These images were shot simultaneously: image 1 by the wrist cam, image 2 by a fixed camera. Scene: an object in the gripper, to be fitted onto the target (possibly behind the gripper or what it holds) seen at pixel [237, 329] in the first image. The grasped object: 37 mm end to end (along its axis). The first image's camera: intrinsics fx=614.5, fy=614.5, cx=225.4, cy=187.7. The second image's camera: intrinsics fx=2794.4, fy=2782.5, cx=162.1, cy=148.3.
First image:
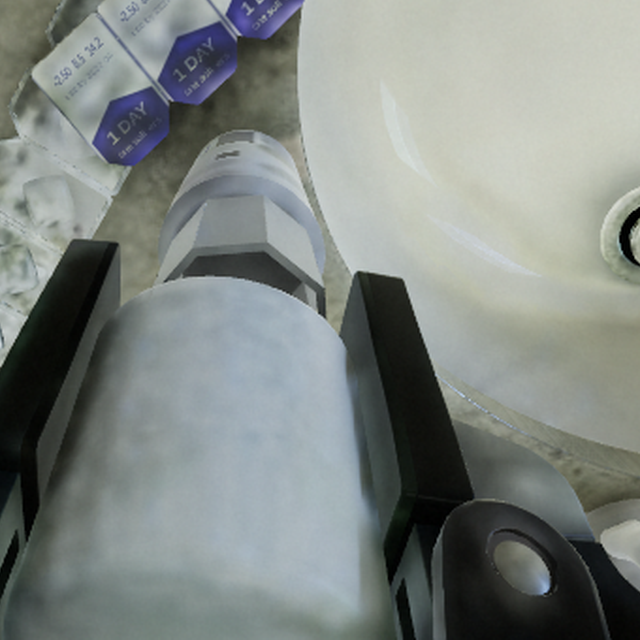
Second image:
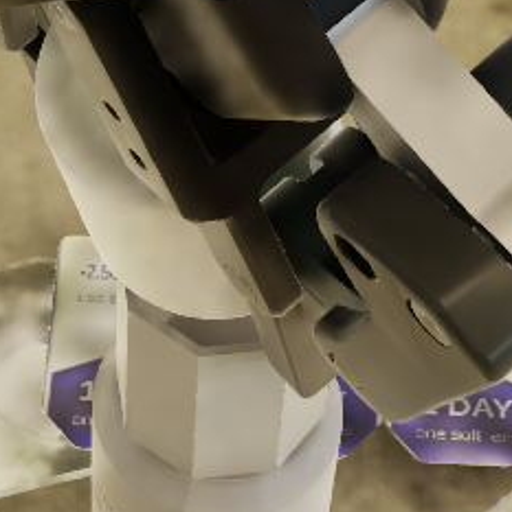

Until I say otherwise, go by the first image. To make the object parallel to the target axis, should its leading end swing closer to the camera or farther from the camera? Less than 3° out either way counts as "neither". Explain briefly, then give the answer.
Leading end at [223, 373]
30 mm back along its center line: [197, 605]
If it were straight, that would be at [207, 544]
The difference has a component of 71.1 px farther from the camera
At about 9.25 px/mm, that's 71.1 / 9.25 = 7.7 mm
Its back end leans asin(7.7 / 30) = 15° that way, so its leading end points closer to the camera
Answer: Farther
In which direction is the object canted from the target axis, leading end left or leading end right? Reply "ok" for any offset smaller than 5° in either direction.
ok
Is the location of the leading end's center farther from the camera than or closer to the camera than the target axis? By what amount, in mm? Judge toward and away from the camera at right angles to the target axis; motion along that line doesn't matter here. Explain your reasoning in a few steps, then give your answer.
The first image: leading end at [223, 373], target at [237, 329]
The second image: leading end at [221, 197], target at [228, 261]
Let g be the gap along the axis, d the offset away from the first image's camera, and s the offset to the right in the first image
s ≈ -1.6 mm
In the first image it looks 5.9 mm out along the axis: 0.43 g + 0.9 d + 0.02 s = 5.9
In the second image it looks 8.2 mm out along the axis: 0.55 g - 0.61 d - 0.57 s = 8.2
Solving: g = 13.4 mm, d = 0.2 mm
Answer: Farther, 0.2 mm
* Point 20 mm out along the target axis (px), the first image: [233, 398]
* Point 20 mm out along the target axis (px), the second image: [234, 174]
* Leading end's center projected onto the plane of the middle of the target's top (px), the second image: [217, 255]
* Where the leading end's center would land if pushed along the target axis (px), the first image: [227, 330]
